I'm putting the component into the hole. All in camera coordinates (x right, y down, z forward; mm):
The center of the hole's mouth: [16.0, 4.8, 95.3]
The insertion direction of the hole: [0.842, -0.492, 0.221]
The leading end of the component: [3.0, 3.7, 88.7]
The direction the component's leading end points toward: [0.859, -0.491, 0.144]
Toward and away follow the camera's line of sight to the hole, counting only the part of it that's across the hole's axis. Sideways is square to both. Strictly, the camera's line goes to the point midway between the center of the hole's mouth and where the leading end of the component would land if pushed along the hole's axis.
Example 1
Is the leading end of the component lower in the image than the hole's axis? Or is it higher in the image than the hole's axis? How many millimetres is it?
higher, 7.1 mm

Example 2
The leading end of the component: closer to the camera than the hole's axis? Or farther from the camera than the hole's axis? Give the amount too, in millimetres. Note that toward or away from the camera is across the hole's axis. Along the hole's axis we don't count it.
closer, 4.7 mm

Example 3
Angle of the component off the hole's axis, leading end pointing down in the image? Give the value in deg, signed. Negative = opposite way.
1

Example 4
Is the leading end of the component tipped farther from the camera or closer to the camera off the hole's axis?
closer
